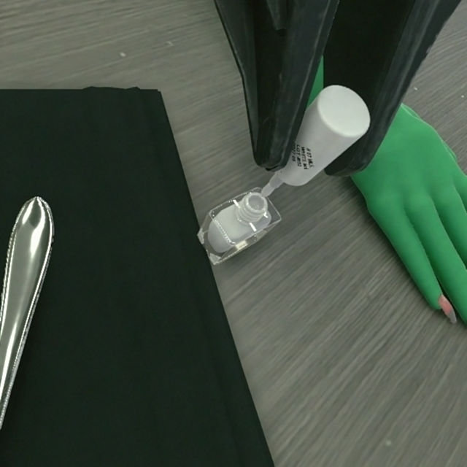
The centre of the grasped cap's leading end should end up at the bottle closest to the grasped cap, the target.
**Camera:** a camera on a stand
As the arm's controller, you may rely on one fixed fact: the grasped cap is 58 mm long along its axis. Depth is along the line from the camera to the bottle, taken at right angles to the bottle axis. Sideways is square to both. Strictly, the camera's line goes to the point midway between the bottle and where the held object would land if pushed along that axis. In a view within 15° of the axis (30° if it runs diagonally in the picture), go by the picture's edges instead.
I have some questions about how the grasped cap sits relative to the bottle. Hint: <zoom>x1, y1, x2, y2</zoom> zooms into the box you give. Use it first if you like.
<zoom>210, 140, 310, 240</zoom>
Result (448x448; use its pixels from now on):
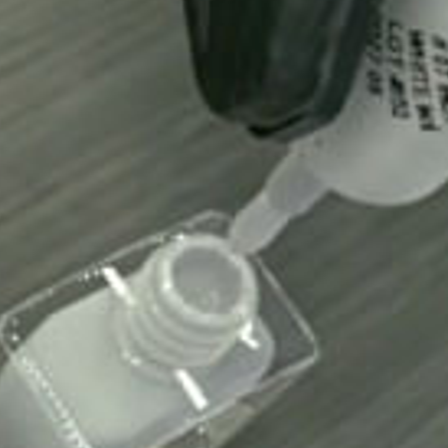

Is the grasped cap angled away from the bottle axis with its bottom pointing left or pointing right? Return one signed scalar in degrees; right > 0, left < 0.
-3

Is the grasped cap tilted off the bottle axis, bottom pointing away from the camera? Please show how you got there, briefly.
Bottom at (235, 246)
30 mm back along its center line: (385, 91)
If it were straight, that would be at (383, 58)
The difference has a component of 23.8 px towards the camera
At about 9.92 px/mm, that's 23.8 / 9.92 = 2.4 mm
Its tail end leans asin(2.4 / 30) = 5° that way, so its bottom points away from the camera
So: yes
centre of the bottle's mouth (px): (208, 278)
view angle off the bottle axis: 35°
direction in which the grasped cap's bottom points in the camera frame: [-0.29, 0.28, 0.91]
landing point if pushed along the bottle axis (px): (210, 278)
